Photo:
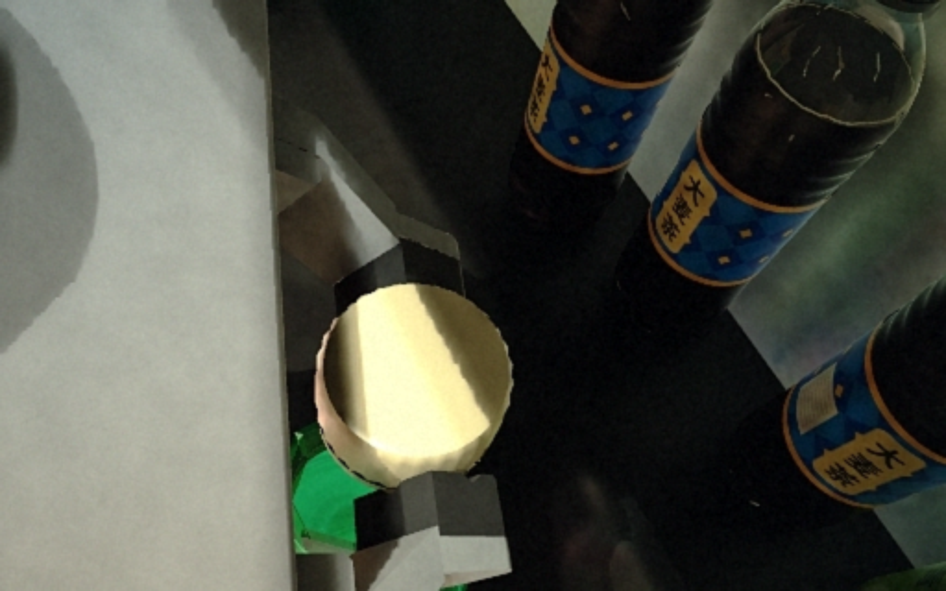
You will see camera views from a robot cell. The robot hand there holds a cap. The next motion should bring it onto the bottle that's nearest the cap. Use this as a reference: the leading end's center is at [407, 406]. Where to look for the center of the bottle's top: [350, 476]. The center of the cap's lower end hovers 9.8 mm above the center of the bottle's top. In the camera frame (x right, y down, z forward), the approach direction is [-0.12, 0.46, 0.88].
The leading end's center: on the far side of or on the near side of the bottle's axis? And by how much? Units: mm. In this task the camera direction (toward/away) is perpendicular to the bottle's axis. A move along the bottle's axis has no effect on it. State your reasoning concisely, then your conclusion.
Leading end at [407, 406], bottle at [350, 476]
Gap along the axis ≈ 9.8 mm
Pushed straight on, it lands at [404, 424]
Its miss has a component of 53.6 px to the far side
Scale that way ≈ 5.48 px/mm
Offset = 53.6 / 5.48 = 9.8 mm
Answer: 9.8 mm to the far side
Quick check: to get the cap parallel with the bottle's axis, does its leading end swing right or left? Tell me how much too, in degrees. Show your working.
Leading end at [407, 406]
10 mm back along its center line: [413, 385]
If it were straight, that would be at [410, 385]
The difference has a component of 2.5 px right
At about 6.26 px/mm, that's 2.5 / 6.26 = 0.4 mm
Its rear end leans asin(0.4 / 10) = 2° that way, so its leading end points left
Answer: 2° right
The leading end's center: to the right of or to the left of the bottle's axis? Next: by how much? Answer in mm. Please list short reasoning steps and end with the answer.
Leading end at [407, 406], bottle at [350, 476]
Gap along the axis ≈ 9.8 mm
Pushed straight on, it lands at [404, 424]
Its miss has a component of 52.1 px right
Scale that way ≈ 5.62 px/mm
Offset = 52.1 / 5.62 = 9.3 mm
Answer: 9.3 mm right
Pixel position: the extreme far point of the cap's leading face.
[410, 326]
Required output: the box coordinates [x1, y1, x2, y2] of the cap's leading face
[317, 326, 494, 495]
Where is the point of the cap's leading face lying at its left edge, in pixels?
[316, 402]
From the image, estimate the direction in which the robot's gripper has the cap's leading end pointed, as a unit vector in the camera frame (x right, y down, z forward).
[-0.16, 0.47, 0.87]
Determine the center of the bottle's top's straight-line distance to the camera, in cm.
13.8 cm
